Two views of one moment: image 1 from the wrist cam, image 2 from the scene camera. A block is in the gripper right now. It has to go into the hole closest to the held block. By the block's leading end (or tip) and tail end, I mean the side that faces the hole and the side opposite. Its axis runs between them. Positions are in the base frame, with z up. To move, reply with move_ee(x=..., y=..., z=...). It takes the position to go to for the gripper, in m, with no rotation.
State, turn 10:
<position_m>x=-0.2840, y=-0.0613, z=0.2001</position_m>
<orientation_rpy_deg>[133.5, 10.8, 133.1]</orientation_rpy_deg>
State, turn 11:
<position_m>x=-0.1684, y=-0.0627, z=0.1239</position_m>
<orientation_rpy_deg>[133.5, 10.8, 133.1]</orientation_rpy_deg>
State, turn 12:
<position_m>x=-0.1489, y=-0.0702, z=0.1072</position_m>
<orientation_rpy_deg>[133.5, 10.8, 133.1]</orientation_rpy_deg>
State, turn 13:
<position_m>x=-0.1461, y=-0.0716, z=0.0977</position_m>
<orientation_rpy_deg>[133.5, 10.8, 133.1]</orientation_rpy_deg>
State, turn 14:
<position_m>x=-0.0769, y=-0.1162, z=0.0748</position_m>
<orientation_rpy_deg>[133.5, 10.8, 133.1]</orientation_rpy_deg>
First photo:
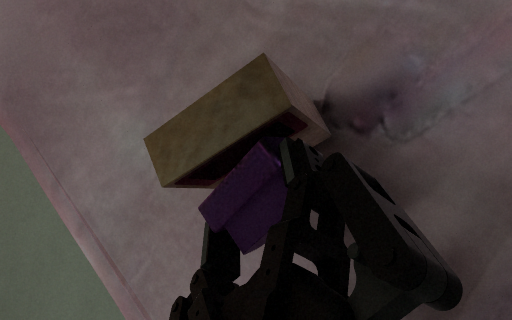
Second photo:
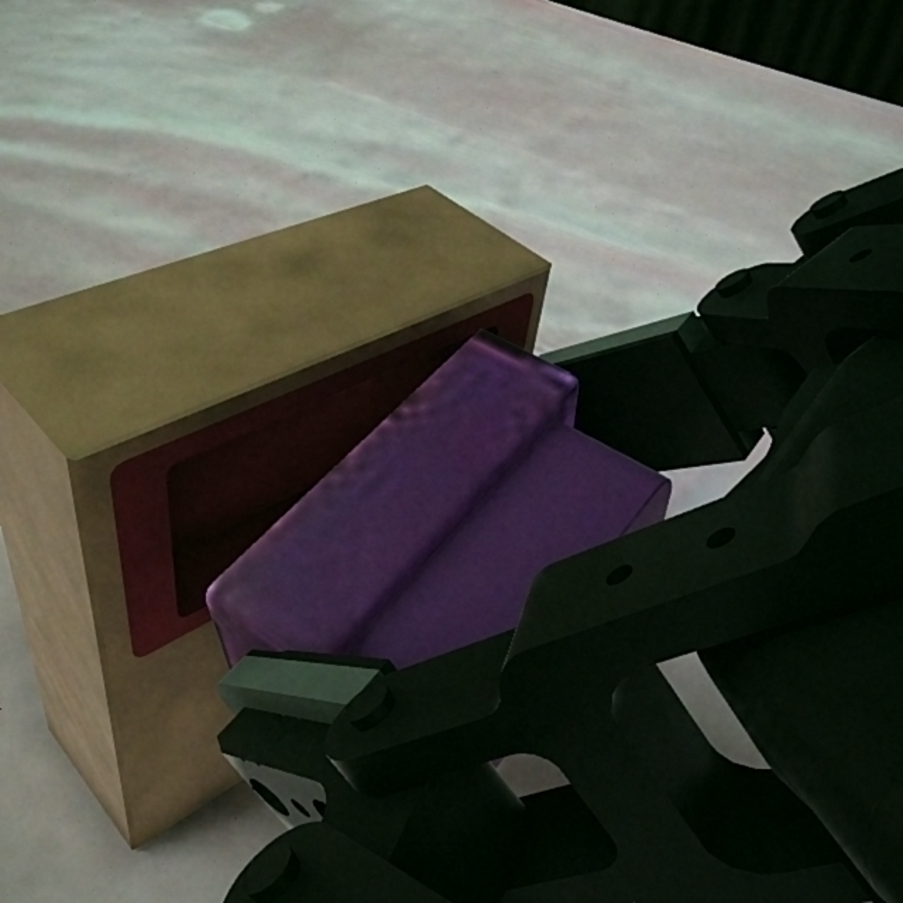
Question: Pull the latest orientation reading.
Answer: [133.5, 10.8, 133.1]
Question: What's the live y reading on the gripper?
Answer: -0.1162 m
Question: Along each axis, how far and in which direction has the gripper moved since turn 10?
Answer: x=0.2071, y=-0.0549, z=-0.1253
